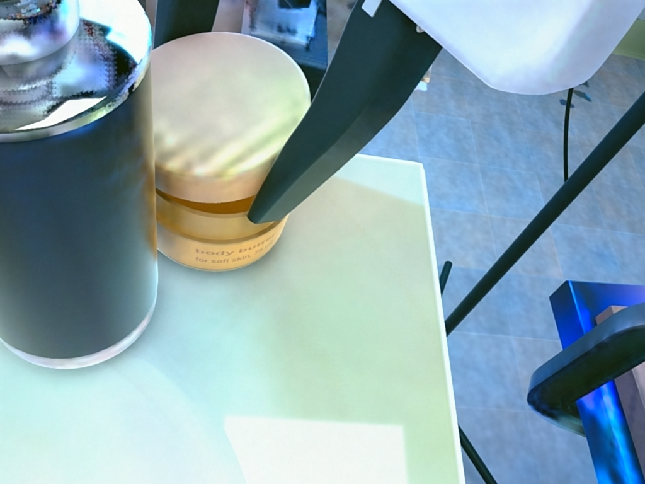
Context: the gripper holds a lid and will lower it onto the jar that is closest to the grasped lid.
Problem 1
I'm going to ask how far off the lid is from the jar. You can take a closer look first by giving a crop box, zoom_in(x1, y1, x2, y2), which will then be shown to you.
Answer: zoom_in(50, 0, 350, 300)
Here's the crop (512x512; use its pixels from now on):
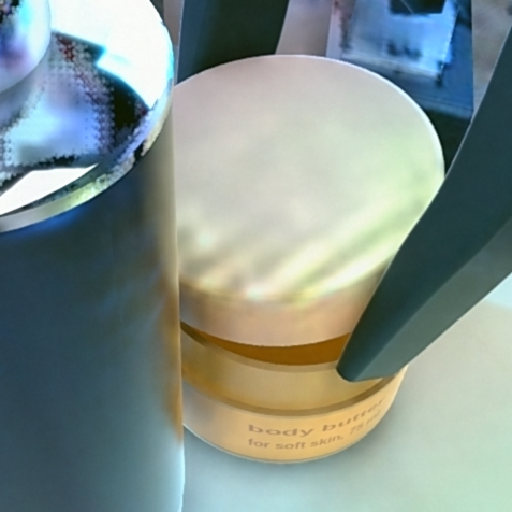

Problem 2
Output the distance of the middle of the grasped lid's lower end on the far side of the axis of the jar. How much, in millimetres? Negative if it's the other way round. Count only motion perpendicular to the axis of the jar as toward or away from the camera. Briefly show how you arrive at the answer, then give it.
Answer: Leading end at [288, 218], jar at [289, 261]
Gap along the axis ≈ 11.7 mm
Pushed straight on, it lands at [285, 252]
Its miss has a component of 8.4 px further from the camera
Scale that way ≈ 3.13 px/mm
Offset = 8.4 / 3.13 = 2.7 mm
Answer: 2.7

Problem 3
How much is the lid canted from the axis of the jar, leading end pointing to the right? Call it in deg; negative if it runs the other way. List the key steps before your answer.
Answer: Leading end at [288, 218]
10 mm back along its center line: [283, 188]
If it were straight, that would be at [291, 187]
The difference has a component of 8.6 px to the left
At about 4.54 px/mm, that's 8.6 / 4.54 = 1.9 mm
Its upper end leans asin(1.9 / 10) = 11° that way, so its leading end points to the right
Answer: 11

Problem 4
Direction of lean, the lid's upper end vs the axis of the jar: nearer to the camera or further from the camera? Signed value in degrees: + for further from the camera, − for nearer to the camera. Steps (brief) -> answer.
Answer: Leading end at [288, 218]
10 mm back along its center line: [283, 188]
If it were straight, that would be at [291, 187]
The difference has a component of 1.5 px nearer to the camera
At about 3.21 px/mm, that's 1.5 / 3.21 = 0.5 mm
Its upper end leans asin(0.5 / 10) = 3° that way, so its leading end points further from the camera
Answer: -3

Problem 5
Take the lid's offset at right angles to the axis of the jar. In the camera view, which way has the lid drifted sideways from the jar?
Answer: To the left
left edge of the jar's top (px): [147, 243]
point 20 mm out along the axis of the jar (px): [295, 202]
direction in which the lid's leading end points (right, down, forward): [-0.02, 0.51, 0.86]
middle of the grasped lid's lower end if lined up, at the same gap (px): [293, 227]
